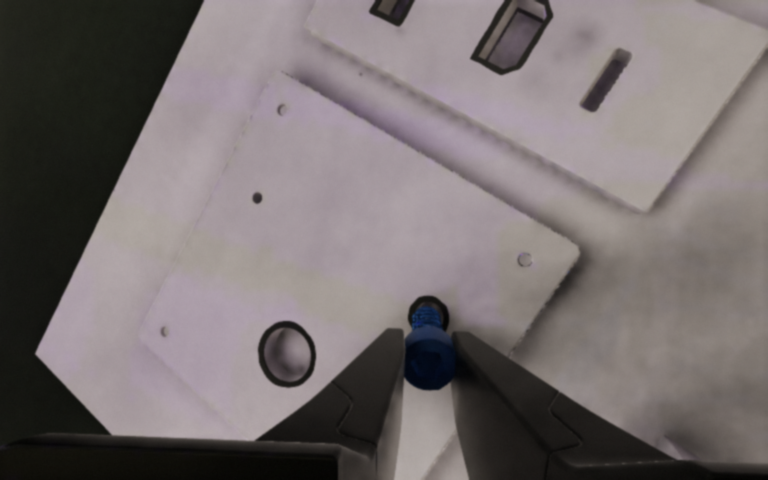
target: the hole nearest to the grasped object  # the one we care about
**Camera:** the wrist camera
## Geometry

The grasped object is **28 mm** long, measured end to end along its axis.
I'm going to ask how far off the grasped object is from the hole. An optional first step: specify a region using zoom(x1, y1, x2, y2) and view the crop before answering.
zoom(370, 280, 470, 380)
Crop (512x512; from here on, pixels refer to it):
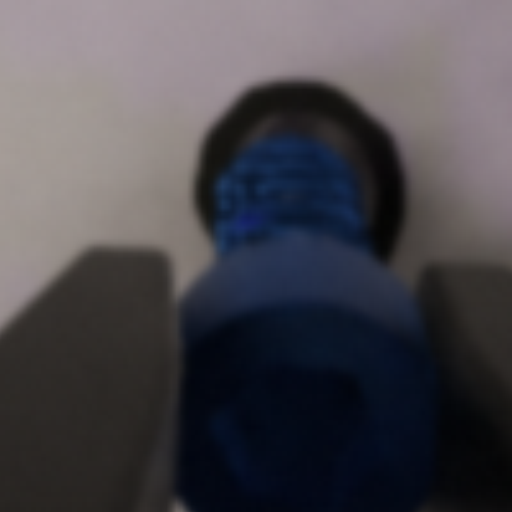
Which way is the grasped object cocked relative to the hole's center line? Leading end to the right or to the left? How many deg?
left, 14°
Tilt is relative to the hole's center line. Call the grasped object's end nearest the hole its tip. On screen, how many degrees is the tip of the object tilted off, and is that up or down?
12°, up
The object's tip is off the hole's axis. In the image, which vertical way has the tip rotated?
Up
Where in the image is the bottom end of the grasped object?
(289, 201)
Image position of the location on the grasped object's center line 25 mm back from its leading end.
(301, 409)
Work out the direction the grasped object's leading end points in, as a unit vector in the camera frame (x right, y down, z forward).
[0.07, -0.20, 0.98]
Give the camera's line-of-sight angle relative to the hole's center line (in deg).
16°
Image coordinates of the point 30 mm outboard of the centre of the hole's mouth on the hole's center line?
(150, 299)
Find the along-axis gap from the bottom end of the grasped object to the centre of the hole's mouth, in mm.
2.0 mm
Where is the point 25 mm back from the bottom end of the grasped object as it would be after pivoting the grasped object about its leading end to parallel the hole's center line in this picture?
(167, 290)
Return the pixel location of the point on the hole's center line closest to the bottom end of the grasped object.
(290, 197)
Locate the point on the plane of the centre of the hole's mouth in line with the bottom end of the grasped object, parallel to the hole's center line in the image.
(296, 195)
